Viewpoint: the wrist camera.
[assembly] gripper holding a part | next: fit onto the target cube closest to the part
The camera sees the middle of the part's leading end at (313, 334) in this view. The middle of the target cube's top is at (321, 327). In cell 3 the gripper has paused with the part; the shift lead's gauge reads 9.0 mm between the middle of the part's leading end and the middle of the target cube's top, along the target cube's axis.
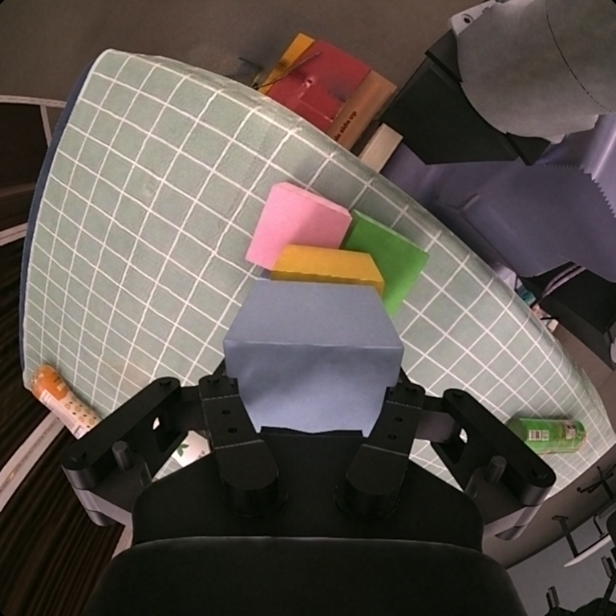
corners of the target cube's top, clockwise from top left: (270, 269), (385, 281), (365, 375), (267, 365)
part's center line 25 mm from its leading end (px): (312, 356)
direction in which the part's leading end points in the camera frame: [0.03, -0.41, 0.91]
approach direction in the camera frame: [0.05, -0.42, 0.91]
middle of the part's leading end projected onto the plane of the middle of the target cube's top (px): (313, 327)
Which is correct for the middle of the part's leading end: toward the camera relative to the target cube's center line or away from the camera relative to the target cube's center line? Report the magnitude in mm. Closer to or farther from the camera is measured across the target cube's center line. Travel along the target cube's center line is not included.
away, 1 mm
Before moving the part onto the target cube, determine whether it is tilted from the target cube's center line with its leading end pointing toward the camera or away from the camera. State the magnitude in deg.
0°
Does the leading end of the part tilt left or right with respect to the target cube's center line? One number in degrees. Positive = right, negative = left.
-1
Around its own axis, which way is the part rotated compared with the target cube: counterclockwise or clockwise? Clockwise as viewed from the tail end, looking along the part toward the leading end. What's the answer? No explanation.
counterclockwise
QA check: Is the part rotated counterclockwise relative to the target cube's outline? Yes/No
Yes
